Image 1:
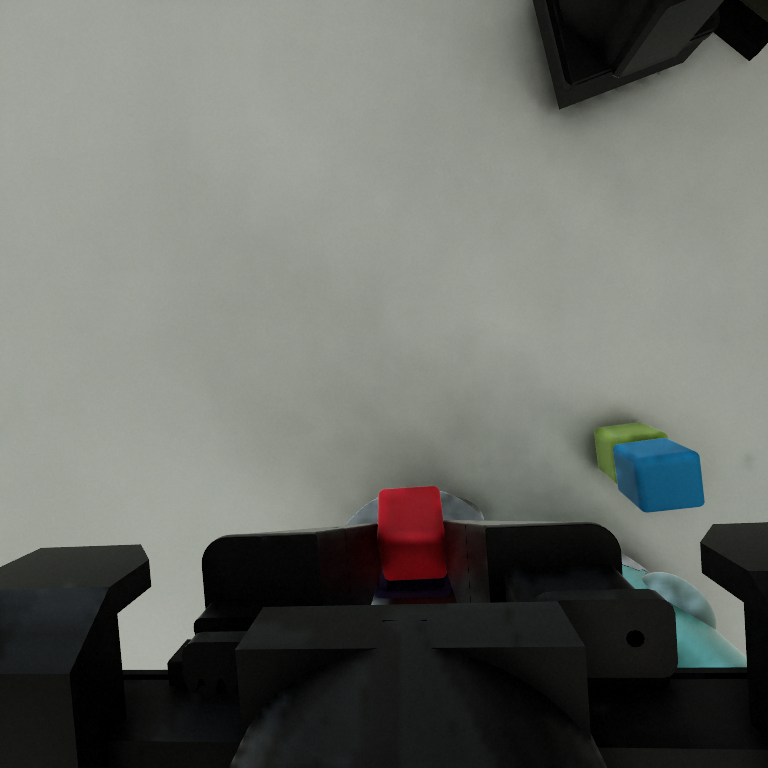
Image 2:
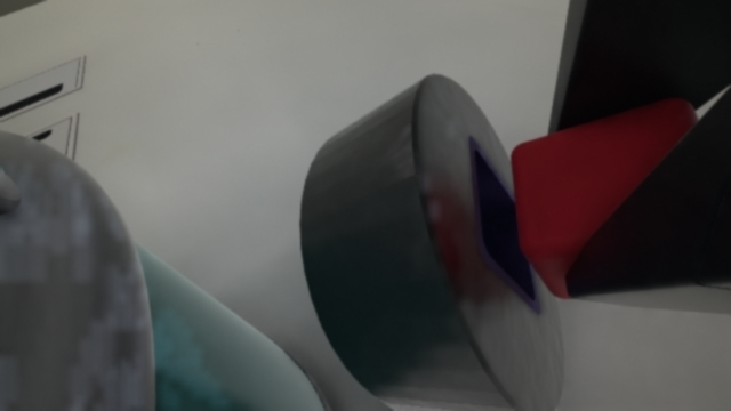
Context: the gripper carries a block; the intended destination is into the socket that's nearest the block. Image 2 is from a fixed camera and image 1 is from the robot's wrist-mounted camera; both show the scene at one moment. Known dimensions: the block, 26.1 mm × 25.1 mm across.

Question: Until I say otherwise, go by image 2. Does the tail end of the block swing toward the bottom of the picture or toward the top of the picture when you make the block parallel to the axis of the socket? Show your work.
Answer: Leading end at (529, 224)
10 mm back along its center line: (587, 215)
If it were straight, that would be at (585, 210)
The difference has a component of 5.1 px toward the bottom of the picture
At about 5.38 px/mm, that's 5.1 / 5.38 = 0.9 mm
Its tail end leans asin(0.9 / 10) = 5° that way, so its leading end points toward the top of the picture
Answer: up
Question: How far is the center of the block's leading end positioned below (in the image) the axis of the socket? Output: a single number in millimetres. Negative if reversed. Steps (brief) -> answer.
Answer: Leading end at (529, 224), socket at (505, 224)
Gap along the axis ≈ 5.0 mm
Pushed straight in, it lands at (505, 230)
Its miss has a component of 5.8 px toward the bottom of the picture
Scale that way ≈ 4.58 px/mm
Offset = 5.8 / 4.58 = 1.3 mm
Answer: 1.3
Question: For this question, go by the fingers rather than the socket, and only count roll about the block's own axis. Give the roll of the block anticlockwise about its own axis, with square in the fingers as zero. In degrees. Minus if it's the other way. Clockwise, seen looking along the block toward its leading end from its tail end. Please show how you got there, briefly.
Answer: Across its leading end, its midline runs from (523, 178) to (536, 280)
Square in the fingers, that would run from (524, 179) to (536, 280)
So it's rolled about 1° anticlockwise
Answer: 1
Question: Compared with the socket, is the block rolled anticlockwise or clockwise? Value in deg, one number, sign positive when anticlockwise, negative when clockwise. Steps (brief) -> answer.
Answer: Across its leading end, its midline runs from (523, 178) to (536, 280)
Matched to the socket, that would run from (524, 180) to (535, 279)
So it's rolled about 3° anticlockwise
Answer: 3
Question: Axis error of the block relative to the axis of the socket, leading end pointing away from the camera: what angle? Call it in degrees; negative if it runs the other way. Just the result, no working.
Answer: -1
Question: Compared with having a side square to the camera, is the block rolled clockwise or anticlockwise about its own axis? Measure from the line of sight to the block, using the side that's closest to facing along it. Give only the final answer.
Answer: clockwise
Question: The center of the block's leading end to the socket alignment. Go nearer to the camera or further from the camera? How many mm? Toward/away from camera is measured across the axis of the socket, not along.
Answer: further, 1.4 mm
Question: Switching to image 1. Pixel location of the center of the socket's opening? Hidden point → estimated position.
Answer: (411, 557)
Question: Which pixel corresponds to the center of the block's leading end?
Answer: (414, 551)
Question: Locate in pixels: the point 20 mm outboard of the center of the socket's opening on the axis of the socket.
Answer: (404, 530)
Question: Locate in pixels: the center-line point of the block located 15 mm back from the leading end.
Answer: (411, 529)
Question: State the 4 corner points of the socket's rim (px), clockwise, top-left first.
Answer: (382, 529), (441, 526), (445, 589), (378, 591)
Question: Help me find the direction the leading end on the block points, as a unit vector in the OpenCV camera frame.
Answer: [0.11, 0.83, 0.54]
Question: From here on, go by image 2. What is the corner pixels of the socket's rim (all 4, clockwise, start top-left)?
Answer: (473, 144), (518, 208), (537, 304), (483, 249)
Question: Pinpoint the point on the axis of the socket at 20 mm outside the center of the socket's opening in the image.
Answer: (615, 196)
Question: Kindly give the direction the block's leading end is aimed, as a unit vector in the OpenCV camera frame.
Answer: [-0.78, 0.21, 0.59]
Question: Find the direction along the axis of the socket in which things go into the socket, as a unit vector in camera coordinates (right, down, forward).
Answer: [-0.75, 0.30, 0.59]
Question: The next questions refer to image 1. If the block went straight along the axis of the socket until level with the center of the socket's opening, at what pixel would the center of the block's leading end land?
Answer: (415, 558)
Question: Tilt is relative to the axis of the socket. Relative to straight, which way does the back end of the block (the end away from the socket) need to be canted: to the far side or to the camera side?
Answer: Camera side
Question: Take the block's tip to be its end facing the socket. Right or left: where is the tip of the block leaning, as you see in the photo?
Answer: left
